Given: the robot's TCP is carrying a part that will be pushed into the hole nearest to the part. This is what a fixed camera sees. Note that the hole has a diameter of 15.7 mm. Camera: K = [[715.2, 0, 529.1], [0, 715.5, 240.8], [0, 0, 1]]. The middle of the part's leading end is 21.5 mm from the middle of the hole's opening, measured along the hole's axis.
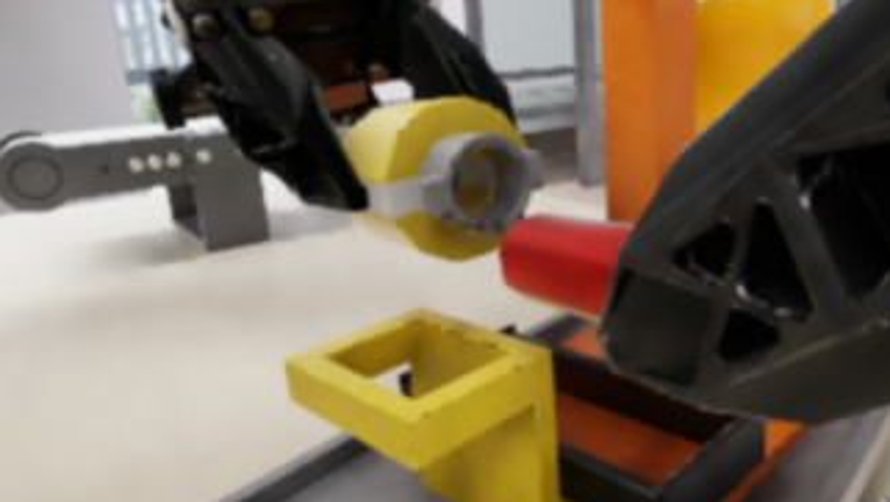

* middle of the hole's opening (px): (491, 183)
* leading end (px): (532, 255)
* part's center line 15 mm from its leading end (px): (586, 267)
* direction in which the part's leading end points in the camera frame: [-0.55, -0.11, 0.83]

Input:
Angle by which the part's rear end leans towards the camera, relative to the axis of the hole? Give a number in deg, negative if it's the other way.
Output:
-1

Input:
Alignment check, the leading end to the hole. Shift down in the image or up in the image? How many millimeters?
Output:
11.5 mm up

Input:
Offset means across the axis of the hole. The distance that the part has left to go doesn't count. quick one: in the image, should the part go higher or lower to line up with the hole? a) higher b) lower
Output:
a

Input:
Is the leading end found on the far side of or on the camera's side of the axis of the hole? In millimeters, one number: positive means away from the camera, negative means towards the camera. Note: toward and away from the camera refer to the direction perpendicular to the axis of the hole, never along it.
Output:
-1.4
